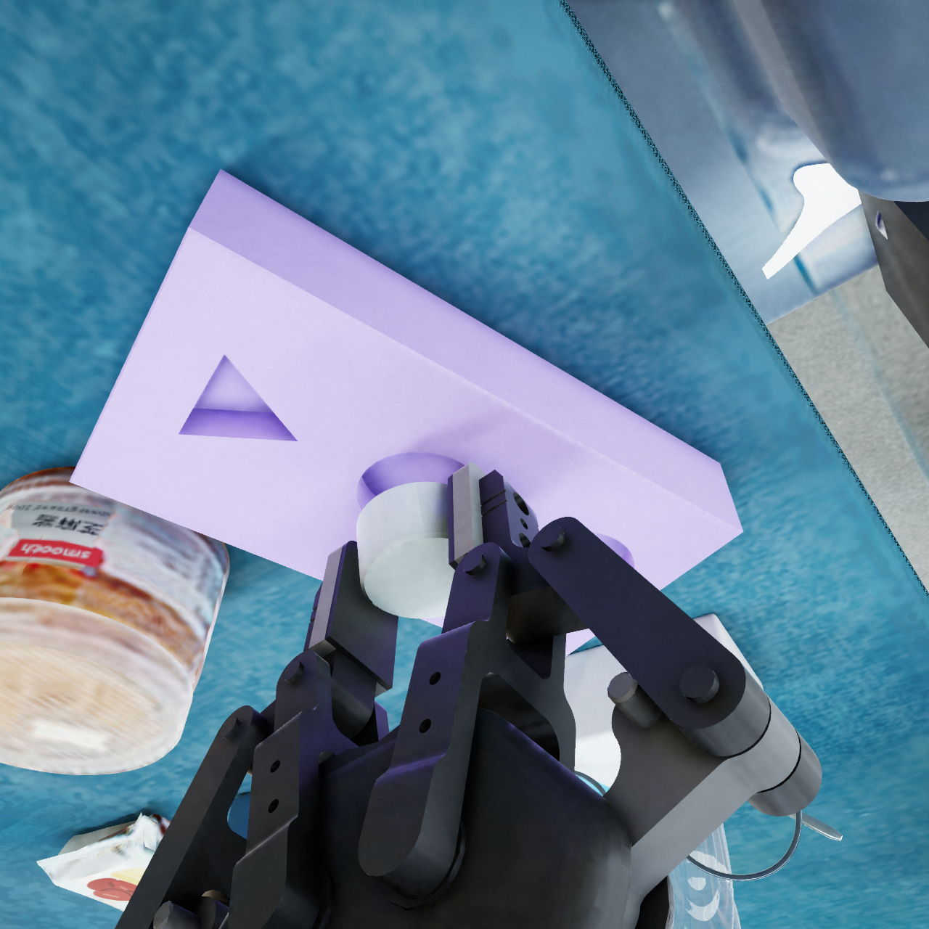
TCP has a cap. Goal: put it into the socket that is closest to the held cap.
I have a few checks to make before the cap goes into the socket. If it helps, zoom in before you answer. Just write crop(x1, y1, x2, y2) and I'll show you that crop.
crop(330, 400, 580, 650)
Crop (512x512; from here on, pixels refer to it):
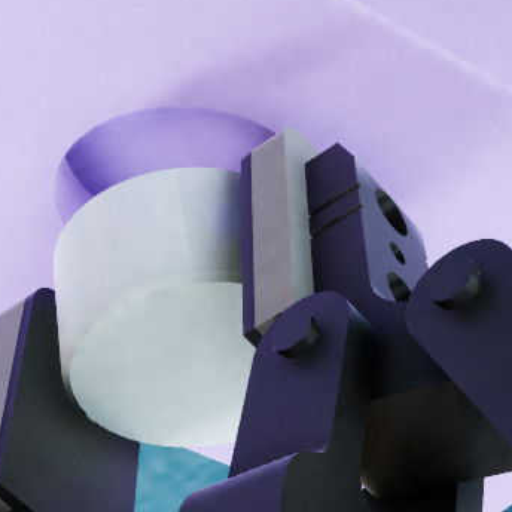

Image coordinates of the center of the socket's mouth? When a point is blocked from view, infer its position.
(187, 201)

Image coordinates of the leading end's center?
(186, 259)

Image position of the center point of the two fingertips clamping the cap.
(189, 295)

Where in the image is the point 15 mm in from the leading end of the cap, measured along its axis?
(199, 348)

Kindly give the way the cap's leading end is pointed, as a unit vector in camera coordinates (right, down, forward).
[-0.15, -0.68, 0.72]

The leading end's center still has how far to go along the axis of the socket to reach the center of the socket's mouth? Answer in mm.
14 mm

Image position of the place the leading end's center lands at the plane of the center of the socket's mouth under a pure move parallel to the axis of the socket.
(190, 181)

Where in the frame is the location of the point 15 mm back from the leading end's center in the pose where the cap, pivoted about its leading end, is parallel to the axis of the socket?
(181, 350)

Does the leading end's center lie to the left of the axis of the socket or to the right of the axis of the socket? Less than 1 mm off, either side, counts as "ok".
ok

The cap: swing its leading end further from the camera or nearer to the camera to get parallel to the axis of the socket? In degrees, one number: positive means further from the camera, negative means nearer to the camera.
-1

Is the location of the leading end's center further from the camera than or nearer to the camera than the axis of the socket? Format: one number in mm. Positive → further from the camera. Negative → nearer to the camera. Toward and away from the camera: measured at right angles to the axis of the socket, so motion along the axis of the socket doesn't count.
-4

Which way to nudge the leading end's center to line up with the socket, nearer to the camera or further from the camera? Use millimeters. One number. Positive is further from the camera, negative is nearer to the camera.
4
